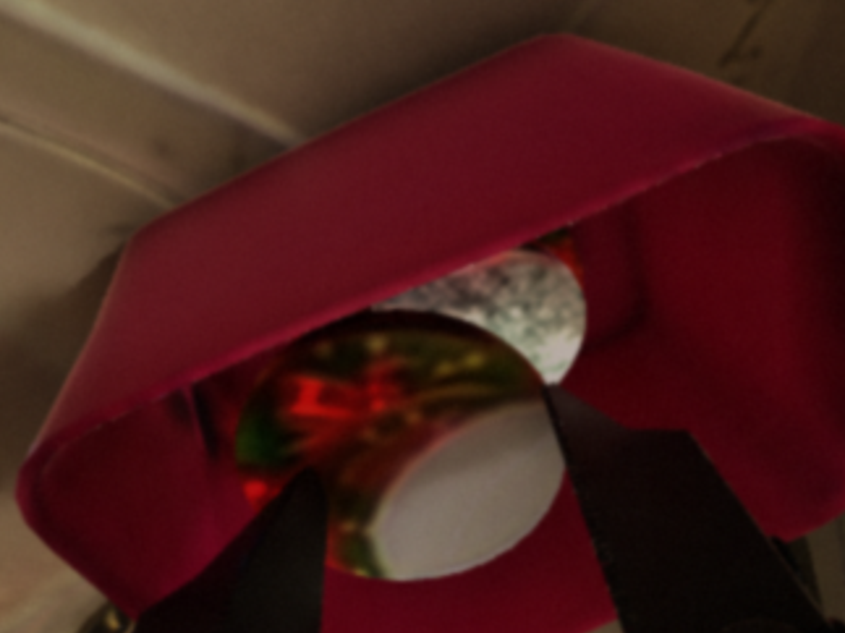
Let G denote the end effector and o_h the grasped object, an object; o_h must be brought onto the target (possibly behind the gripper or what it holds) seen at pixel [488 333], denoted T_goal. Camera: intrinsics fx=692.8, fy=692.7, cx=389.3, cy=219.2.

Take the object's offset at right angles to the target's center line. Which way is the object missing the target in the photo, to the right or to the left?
It's missing it to the left.

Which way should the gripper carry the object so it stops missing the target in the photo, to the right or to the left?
It should carry it to the right.

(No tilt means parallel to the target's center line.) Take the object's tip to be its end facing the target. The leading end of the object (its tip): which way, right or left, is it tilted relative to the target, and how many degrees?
Right, 9°

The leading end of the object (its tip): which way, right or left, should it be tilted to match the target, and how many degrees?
Left, 9°

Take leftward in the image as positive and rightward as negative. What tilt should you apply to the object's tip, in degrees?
9°

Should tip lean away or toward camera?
toward

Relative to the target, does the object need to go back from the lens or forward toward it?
Back from the lens, 9.6 mm.

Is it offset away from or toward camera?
Toward

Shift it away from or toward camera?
Away
